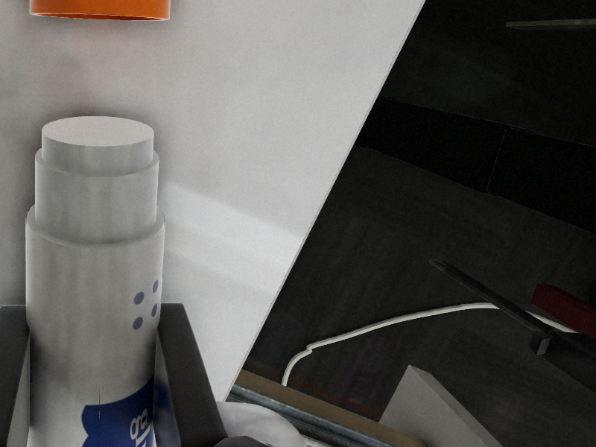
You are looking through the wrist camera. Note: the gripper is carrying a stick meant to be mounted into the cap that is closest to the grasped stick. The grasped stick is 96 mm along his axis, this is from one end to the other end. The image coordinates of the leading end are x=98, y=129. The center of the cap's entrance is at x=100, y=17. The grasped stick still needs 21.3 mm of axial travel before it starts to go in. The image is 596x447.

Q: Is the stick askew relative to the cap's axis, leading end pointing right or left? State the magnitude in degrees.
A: 0 deg

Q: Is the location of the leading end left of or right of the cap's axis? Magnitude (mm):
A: Right, 0.3 mm

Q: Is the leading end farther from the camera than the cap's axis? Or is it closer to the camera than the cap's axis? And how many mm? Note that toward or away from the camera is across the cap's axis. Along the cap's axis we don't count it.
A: Hard to tell from this view: somewhere between 12.0 mm closer and 11.0 mm farther. I'd look again from closer, or from another side.

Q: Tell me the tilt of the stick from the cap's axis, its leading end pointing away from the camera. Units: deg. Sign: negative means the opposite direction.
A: -4

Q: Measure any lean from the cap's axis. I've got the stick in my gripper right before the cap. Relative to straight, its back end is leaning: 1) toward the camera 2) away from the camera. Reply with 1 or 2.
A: 2
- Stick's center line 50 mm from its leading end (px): x=92, y=361
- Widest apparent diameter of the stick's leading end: 112 px
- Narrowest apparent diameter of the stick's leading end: 30 px
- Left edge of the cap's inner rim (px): x=37, y=14
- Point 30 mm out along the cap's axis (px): x=95, y=166
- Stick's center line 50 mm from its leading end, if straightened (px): x=90, y=374
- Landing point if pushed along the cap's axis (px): x=101, y=16
